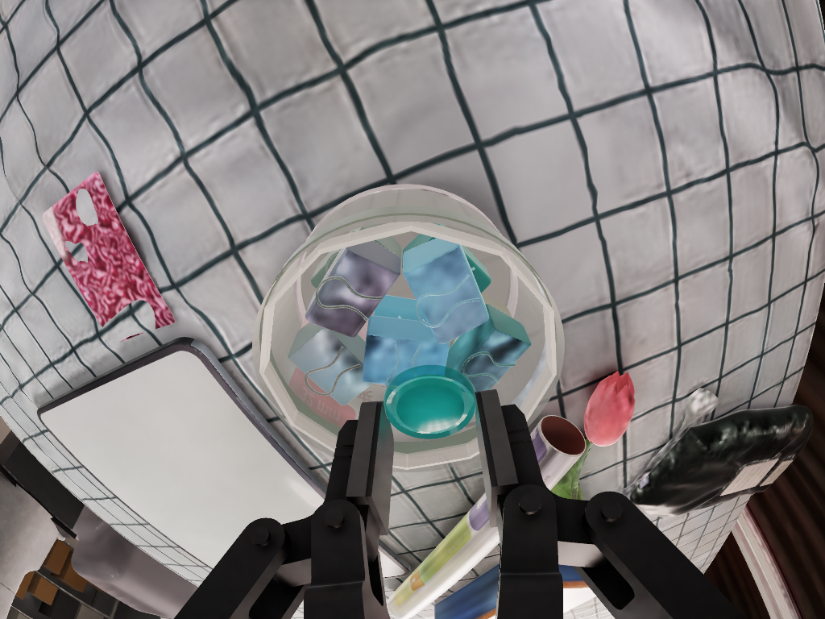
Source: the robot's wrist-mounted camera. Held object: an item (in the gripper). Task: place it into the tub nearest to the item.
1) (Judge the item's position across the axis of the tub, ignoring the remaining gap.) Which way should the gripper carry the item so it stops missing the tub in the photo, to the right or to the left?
It should carry it to the left.
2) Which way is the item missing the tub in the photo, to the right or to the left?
It's missing it to the right.
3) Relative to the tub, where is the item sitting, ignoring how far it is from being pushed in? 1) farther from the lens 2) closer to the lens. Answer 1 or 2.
1
